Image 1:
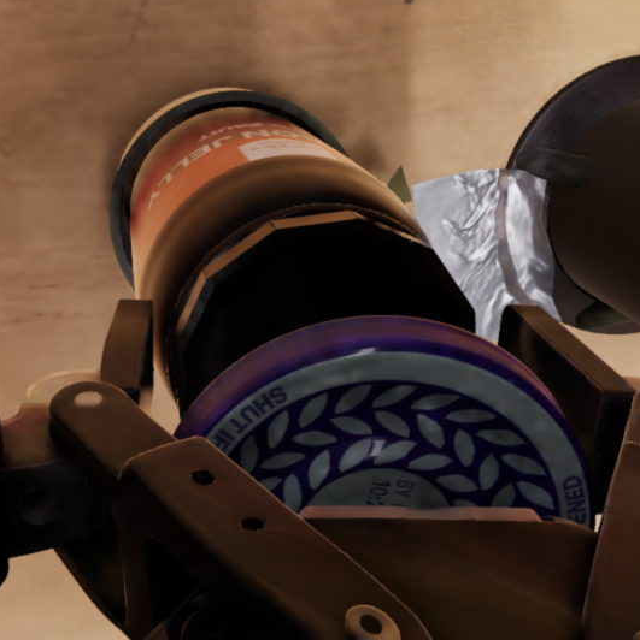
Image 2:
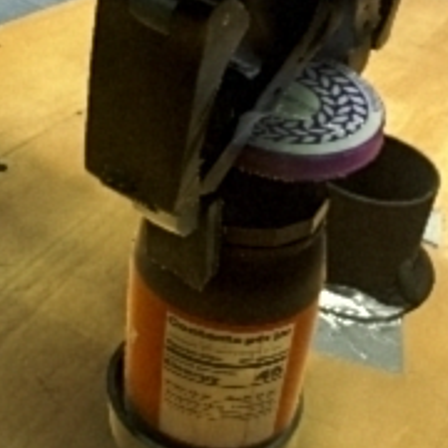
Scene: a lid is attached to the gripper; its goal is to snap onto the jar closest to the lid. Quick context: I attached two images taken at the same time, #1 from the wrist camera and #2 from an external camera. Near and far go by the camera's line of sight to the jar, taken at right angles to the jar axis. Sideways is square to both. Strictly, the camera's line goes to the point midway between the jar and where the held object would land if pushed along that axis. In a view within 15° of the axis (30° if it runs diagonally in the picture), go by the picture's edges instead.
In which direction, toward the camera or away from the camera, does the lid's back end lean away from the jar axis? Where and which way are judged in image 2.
Toward

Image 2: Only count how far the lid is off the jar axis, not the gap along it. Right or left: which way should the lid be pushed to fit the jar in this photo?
It should be pushed to the left.

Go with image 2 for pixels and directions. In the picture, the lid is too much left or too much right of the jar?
Too much right

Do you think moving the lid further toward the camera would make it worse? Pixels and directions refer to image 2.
Yes

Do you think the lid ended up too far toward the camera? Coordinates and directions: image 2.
Yes
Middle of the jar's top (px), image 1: [329, 370]
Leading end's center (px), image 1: [366, 506]
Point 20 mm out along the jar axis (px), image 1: [361, 423]
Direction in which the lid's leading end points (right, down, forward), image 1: [0.00, -0.28, 0.96]
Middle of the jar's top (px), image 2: [243, 175]
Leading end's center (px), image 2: [280, 113]
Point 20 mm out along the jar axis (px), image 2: [251, 124]
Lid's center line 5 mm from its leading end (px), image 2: [282, 100]
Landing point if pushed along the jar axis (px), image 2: [265, 189]
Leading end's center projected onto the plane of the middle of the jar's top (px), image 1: [320, 416]

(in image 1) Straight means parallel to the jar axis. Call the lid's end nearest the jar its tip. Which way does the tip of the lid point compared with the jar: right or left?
Right
